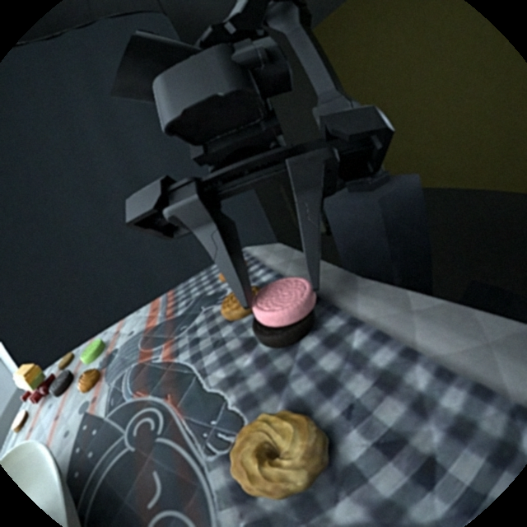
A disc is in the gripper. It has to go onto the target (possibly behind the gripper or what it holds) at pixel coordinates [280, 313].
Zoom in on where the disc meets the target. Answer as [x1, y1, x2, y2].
[240, 230, 370, 360]
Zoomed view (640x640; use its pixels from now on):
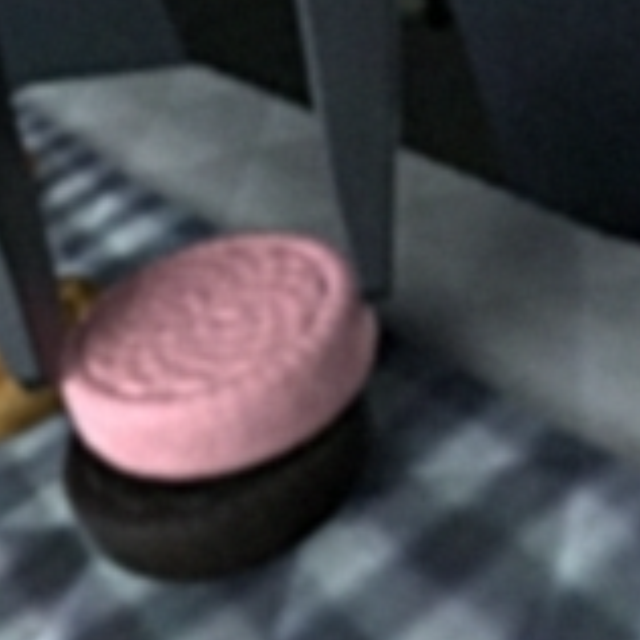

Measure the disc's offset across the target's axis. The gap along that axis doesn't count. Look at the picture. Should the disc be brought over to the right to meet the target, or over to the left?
left

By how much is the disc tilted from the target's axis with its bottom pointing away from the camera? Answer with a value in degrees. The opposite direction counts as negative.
0

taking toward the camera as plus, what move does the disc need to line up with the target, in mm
+1.7 mm

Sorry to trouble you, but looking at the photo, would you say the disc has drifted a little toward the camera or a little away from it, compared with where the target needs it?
away

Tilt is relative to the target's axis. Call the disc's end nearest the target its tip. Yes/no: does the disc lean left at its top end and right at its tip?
no

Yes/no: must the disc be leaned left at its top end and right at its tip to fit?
yes
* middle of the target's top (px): (200, 412)
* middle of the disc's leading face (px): (227, 375)
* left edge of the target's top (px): (56, 479)
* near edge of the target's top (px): (242, 505)
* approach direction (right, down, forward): [0.40, 0.84, 0.36]
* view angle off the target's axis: 56°
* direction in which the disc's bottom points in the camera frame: [0.34, 0.87, 0.36]
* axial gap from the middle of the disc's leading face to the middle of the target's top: 2.2 mm
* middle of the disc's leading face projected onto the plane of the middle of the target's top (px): (233, 388)
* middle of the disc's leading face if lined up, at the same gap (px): (194, 399)
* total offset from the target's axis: 5.4 mm
